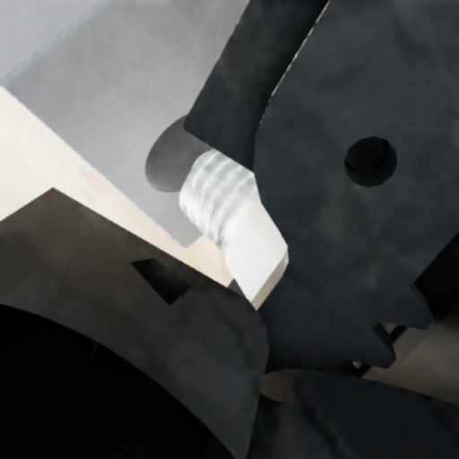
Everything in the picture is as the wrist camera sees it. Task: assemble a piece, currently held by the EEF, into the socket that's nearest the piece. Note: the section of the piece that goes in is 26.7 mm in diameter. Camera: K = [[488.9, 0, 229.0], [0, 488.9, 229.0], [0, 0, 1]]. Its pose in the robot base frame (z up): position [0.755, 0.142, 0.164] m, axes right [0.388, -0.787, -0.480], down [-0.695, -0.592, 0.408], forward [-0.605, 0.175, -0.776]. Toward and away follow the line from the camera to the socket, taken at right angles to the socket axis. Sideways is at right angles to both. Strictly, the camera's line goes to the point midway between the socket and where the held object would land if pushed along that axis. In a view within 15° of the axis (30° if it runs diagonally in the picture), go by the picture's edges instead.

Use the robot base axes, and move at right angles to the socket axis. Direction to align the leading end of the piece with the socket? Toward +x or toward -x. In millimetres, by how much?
+x, 3 mm
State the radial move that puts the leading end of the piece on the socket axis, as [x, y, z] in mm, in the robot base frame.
[2.9, 1.3, 3.4]
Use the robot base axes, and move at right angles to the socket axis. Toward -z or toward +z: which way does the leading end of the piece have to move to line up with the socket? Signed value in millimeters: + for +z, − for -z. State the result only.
3
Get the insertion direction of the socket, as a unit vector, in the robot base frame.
[0.00, 0.94, -0.35]
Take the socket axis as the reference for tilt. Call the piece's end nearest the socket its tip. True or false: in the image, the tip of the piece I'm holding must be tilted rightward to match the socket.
True
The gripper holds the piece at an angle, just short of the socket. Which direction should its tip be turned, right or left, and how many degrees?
Right, 6 degrees
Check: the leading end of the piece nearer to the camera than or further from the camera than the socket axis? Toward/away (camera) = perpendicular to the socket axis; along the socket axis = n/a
further
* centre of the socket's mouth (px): (192, 152)
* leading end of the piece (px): (201, 162)
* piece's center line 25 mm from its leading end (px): (263, 218)
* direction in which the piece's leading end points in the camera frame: [-0.65, -0.63, 0.43]
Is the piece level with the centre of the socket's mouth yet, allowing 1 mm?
yes
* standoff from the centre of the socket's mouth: 1 mm
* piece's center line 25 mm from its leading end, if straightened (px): (255, 225)
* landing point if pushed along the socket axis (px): (199, 159)
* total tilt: 6°
